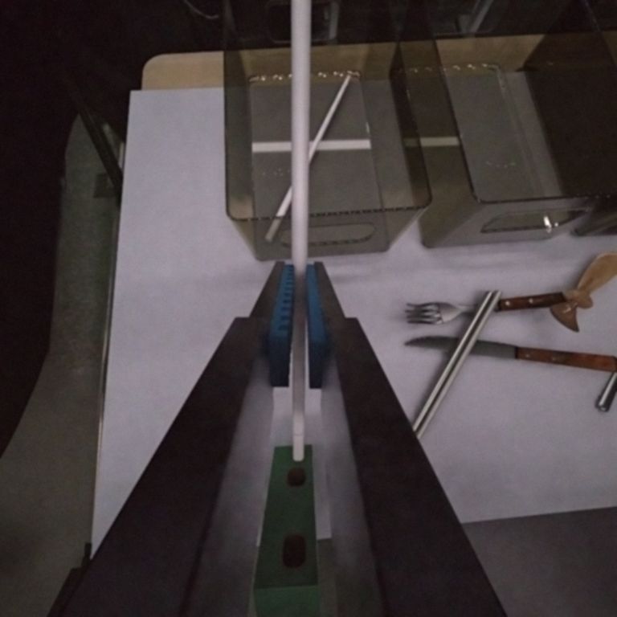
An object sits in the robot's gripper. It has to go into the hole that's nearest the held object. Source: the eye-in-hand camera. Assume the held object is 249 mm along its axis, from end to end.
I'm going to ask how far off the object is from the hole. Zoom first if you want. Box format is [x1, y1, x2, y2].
[250, 410, 350, 510]
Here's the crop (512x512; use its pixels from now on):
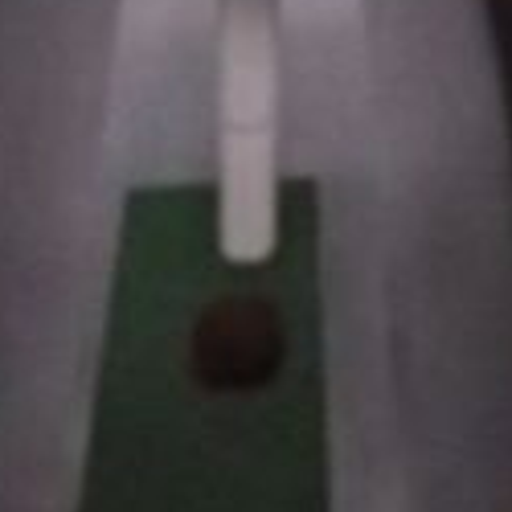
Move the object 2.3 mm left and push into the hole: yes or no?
No. Tilt the object's back end 3° left and 11° farther from the camera, pivoting on its leading end. Then make that move, and guide it straight in.
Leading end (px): [247, 235]
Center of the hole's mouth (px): [238, 342]
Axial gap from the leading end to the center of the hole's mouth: 15.8 mm
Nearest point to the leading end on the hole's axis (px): [230, 247]
